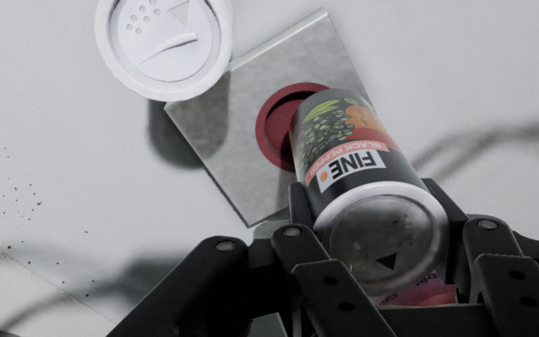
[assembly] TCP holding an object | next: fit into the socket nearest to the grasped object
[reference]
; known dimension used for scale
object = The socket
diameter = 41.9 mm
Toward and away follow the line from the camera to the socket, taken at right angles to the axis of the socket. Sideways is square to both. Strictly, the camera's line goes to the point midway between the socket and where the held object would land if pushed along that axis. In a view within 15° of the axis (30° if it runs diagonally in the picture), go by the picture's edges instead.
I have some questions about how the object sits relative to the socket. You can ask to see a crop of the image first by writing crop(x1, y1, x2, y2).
crop(150, 30, 430, 310)
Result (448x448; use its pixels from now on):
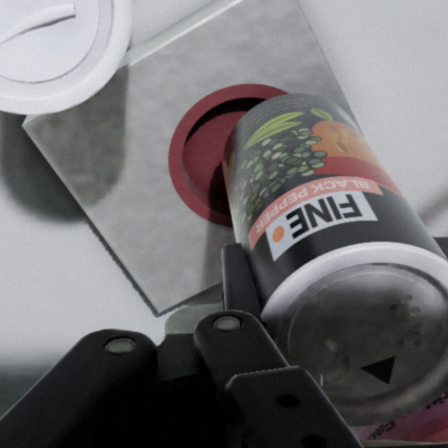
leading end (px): (292, 160)
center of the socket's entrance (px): (246, 159)
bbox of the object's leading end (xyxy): [222, 93, 362, 221]
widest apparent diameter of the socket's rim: 130 px
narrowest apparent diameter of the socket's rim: 118 px
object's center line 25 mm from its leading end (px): (307, 197)
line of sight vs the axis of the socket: 24°
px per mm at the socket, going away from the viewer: 2.8
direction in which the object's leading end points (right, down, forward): [-0.04, -0.47, 0.88]
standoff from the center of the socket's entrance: 20.4 mm
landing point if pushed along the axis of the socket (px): (281, 135)
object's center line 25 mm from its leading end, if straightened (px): (308, 197)
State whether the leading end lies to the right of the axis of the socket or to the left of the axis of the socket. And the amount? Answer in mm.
13.2 mm right
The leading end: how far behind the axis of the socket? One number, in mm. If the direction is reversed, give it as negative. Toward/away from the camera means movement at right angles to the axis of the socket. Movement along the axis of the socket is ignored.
-3.8
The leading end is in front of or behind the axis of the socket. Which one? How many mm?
3.8 mm in front
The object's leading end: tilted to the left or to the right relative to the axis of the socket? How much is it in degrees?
0°
